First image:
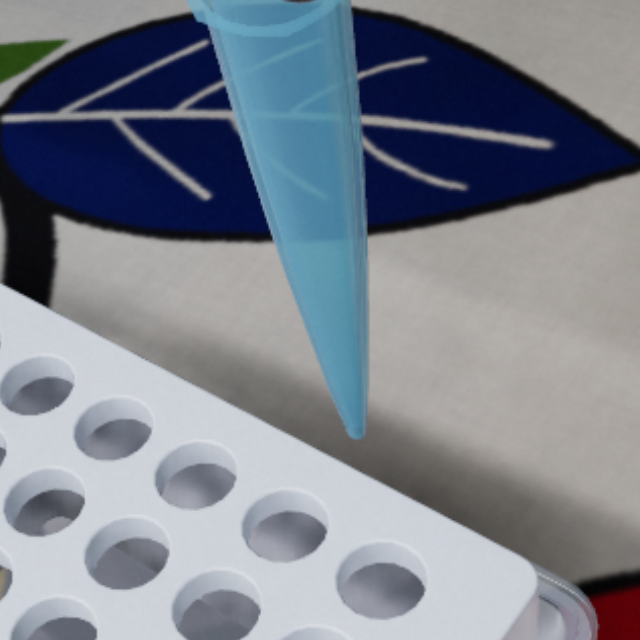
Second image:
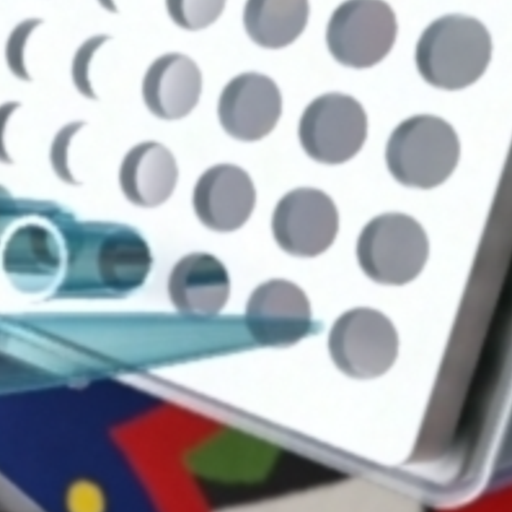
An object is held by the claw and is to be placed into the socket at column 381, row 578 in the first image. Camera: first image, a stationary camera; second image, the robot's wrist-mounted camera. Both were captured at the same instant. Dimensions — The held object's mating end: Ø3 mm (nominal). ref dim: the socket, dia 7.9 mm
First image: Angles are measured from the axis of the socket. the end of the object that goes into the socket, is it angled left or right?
right
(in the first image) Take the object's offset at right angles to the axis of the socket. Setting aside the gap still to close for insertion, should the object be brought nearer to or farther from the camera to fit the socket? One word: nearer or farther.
nearer
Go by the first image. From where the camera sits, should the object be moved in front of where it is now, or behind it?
in front
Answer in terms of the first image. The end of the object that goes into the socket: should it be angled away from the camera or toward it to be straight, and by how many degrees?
Toward the camera, 12°
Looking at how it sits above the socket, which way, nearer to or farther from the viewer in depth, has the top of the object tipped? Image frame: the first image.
Toward the viewer
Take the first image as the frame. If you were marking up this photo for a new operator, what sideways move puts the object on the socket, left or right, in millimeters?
Right, 1.1 mm
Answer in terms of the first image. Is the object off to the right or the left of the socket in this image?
The left
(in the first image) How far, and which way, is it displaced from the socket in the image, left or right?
1.1 mm left
